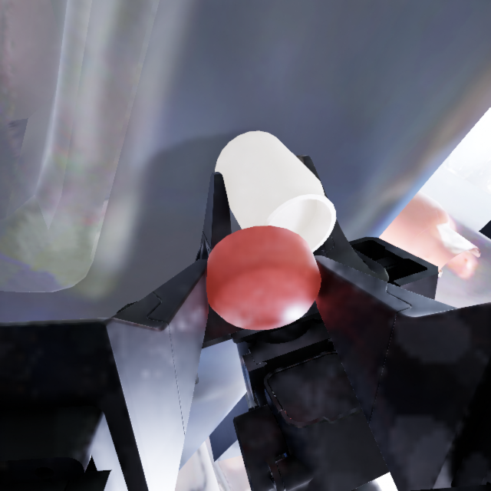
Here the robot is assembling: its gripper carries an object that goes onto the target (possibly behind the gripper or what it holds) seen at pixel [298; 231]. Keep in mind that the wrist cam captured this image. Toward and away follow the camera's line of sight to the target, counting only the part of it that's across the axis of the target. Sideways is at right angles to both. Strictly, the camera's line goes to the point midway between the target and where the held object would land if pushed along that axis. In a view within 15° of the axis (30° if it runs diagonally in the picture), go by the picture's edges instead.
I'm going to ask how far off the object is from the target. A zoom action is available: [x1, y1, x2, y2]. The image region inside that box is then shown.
[120, 110, 410, 400]
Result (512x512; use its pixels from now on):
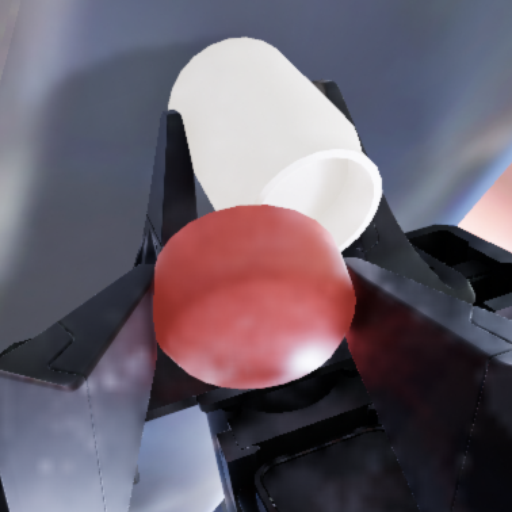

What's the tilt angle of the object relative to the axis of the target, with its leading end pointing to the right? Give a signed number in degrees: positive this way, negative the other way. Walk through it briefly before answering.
Leading end at x=247, y=279
10 mm back along its center line: x=253, y=314
If it were straight, that would be at x=264, y=312
The difference has a component of 10.4 px to the left
At about 4.78 px/mm, that's 10.4 / 4.78 = 2.2 mm
Its tail end leans asin(2.2 / 10) = 13° that way, so its leading end points to the right
=> 13

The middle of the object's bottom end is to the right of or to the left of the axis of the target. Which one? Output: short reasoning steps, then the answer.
Leading end at x=247, y=279, target at x=315, y=214
Gap along the axis ≈ 6.9 mm
Pushed straight on, it lands at x=237, y=258
Its miss has a component of 89.8 px to the left
Scale that way ≈ 4.34 px/mm
Offset = 89.8 / 4.34 = 20.7 mm
=> left

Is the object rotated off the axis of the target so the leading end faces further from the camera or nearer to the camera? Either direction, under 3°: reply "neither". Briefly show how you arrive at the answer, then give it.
Leading end at x=247, y=279
10 mm back along its center line: x=253, y=314
If it were straight, that would be at x=264, y=312
The difference has a component of 3.3 px nearer to the camera
At about 2.9 px/mm, that's 3.3 / 2.9 = 1.1 mm
Its tail end leans asin(1.1 / 10) = 6° that way, so its leading end points further from the camera
=> further

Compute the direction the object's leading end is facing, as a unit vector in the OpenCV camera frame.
[-0.07, -0.66, 0.75]
